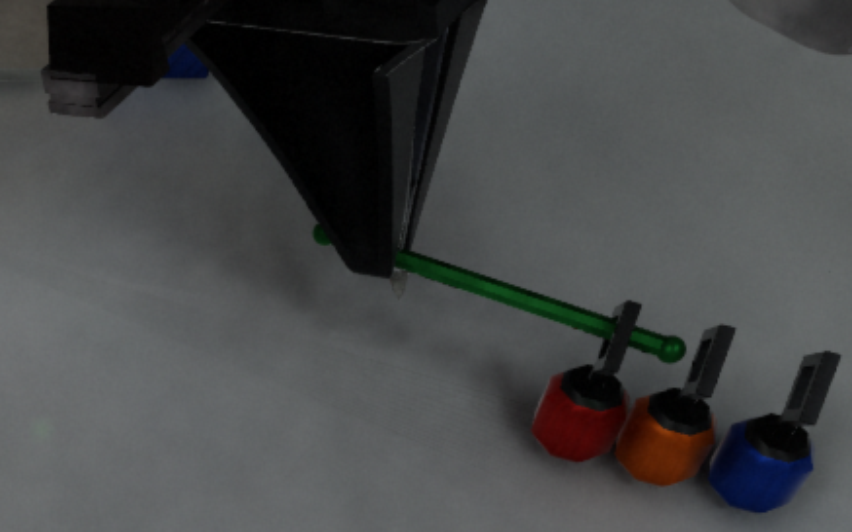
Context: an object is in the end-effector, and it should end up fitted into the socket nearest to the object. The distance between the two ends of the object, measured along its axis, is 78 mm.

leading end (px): (684, 354)
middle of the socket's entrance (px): (699, 361)
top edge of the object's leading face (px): (690, 342)
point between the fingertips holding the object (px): (371, 263)
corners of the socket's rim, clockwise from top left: (702, 341), (712, 338), (697, 381), (687, 383)
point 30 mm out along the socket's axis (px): (542, 320)
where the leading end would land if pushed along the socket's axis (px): (704, 359)
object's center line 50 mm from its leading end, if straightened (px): (425, 286)
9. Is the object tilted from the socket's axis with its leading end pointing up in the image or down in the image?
down
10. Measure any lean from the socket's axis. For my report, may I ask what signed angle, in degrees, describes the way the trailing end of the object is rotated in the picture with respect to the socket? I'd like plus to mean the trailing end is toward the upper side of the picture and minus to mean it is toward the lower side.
+4°
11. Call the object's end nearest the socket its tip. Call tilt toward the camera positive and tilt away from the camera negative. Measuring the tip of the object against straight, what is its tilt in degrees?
+13°
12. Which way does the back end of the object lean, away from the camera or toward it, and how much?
Away from the camera, 13 degrees.
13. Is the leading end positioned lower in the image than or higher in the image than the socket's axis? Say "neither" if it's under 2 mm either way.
neither
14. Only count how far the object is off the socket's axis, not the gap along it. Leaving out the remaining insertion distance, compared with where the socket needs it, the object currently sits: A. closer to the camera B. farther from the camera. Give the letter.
A
